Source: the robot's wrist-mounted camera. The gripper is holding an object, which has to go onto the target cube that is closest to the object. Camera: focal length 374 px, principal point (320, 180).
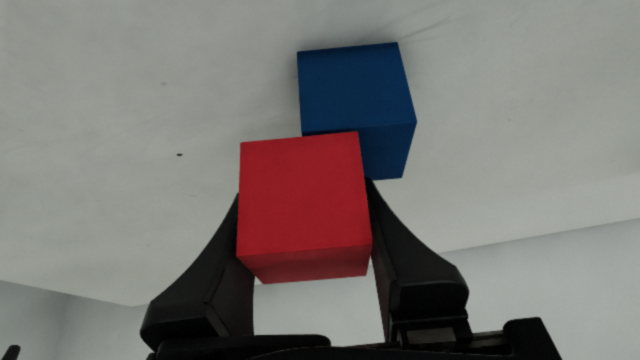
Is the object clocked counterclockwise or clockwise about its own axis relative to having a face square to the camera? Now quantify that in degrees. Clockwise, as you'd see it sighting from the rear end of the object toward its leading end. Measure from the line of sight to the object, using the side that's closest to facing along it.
counterclockwise, 4°
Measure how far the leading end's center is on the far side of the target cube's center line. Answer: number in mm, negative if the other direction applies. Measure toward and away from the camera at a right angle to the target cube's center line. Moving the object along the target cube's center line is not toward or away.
-2.2
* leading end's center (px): (304, 164)
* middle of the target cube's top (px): (357, 158)
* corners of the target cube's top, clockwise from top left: (300, 132), (418, 121), (402, 179), (310, 187)
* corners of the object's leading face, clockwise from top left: (239, 141), (357, 130), (355, 183), (262, 191)
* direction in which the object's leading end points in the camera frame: [-0.07, -0.89, 0.46]
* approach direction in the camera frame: [-0.07, -0.87, 0.49]
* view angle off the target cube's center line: 58°
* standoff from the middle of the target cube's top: 1.7 mm
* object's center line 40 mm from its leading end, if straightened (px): (309, 244)
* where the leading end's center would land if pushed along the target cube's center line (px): (304, 161)
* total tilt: 2°
